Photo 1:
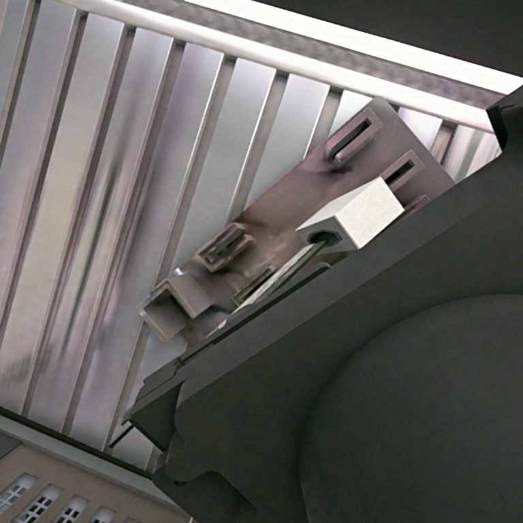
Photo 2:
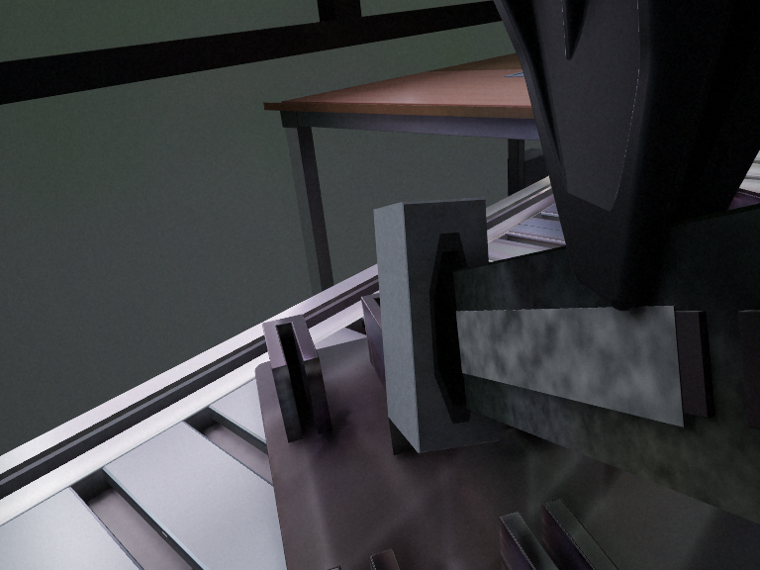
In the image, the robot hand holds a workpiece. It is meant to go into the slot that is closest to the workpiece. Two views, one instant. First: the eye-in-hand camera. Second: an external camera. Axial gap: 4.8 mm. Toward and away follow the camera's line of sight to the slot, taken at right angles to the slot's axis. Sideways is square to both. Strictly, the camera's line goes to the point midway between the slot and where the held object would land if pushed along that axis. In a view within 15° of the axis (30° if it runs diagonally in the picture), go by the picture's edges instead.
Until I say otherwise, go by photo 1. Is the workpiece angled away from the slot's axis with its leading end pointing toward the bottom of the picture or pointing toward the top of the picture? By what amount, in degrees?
up, 3°
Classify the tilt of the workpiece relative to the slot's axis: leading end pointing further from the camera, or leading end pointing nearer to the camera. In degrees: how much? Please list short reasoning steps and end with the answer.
If it were straight, the workpiece would be seen about 71° from end-on
It's seen about 64° from end-on
Its back end leans 71 - 64 = 7° nearer to the camera, so its leading end points further from the camera
So: further, 7°
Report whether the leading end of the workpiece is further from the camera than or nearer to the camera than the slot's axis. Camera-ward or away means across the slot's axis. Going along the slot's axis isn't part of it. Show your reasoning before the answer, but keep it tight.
Photo 1: leading end at [315, 245], slot at [321, 239]
Photo 2: leading end at [462, 338], slot at [454, 329]
Let g be the gap along the axis, d the offset away from photo 1's camera, and s the offset downward in photo 1
s ≈ 0.0 mm
In photo 1 it looks 5.0 mm out along the axis: 0.93 g + 0.36 d = 5.0
In photo 2 it looks 1.3 mm across the axis (down is positive): 0.79 d - 0.61 s = 1.3
Solving: g = 4.7 mm, d = 1.6 mm
So: further
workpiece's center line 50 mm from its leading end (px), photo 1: [250, 304]
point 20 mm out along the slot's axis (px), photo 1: [295, 261]
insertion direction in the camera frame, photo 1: [0.76, -0.62, 0.18]
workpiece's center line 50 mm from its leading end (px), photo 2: [590, 351]
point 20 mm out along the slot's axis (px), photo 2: [488, 343]
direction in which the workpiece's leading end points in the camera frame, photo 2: [-0.24, 0.05, 0.97]
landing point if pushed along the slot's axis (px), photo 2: [455, 335]
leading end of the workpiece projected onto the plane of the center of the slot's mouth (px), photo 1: [321, 239]
